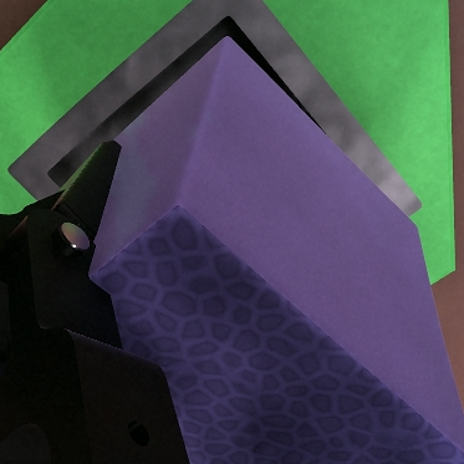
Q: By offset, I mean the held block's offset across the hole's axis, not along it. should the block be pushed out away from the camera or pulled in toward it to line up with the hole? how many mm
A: pushed out away from the camera, 2.6 mm
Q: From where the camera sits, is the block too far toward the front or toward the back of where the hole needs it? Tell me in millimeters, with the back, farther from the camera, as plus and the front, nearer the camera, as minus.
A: -2.6 mm
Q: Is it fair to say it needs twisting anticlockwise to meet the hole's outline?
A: No
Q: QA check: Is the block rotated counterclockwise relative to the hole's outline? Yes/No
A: Yes
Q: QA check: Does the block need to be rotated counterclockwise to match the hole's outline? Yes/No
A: No
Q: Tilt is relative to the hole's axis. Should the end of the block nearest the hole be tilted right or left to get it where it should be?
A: left
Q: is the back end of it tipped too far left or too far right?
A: left
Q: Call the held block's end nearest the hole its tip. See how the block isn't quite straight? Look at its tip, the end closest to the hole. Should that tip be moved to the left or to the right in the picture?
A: Left
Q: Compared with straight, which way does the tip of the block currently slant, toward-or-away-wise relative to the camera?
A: Toward the camera
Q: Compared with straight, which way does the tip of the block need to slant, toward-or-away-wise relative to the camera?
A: Away from the camera
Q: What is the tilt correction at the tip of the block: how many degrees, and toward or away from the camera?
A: 11° away from the camera
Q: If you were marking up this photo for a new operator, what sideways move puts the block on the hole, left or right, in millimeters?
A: Left, 3.9 mm
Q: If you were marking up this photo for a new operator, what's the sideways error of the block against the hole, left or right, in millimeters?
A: Right, 3.9 mm
